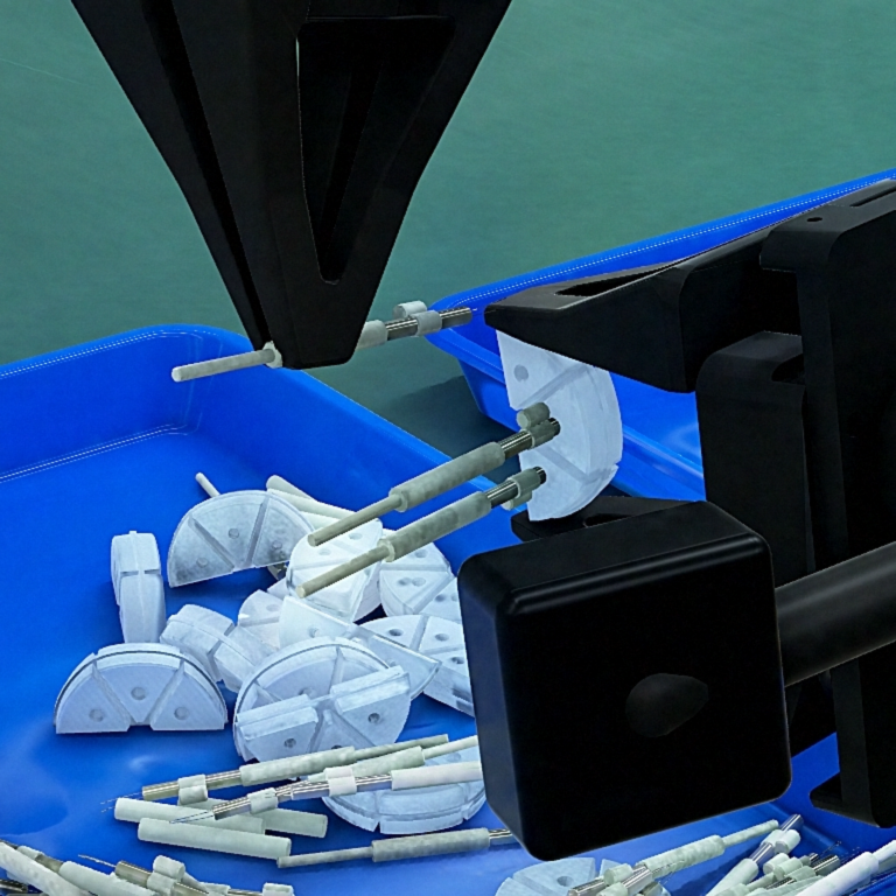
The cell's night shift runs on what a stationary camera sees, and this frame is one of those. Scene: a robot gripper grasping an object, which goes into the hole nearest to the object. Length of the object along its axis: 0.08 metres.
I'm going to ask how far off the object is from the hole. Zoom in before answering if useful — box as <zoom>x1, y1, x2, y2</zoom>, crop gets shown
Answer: <zoom>350, 210, 570, 430</zoom>
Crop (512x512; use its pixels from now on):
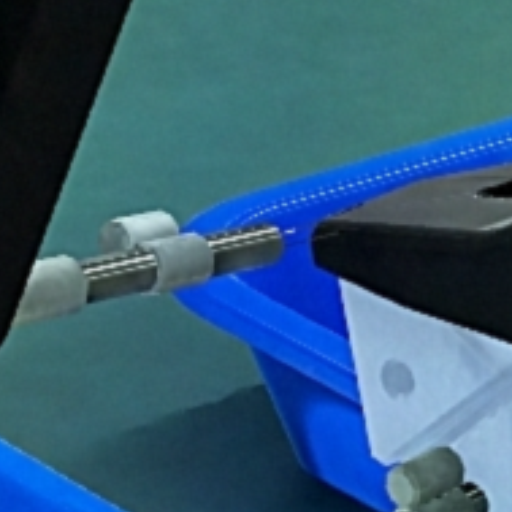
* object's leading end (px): (359, 216)
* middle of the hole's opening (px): (400, 379)
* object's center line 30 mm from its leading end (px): (95, 270)
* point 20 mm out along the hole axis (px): (231, 453)
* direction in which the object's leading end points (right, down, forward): [0.69, -0.18, 0.70]

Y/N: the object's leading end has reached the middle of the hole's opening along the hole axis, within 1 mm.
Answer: yes
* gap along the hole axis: 0.1 mm
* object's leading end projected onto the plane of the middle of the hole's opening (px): (361, 215)

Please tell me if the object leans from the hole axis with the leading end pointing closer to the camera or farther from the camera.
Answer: farther

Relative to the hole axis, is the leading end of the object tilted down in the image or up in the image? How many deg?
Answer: down, 7°

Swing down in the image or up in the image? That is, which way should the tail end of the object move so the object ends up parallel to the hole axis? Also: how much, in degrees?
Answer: down, 7°
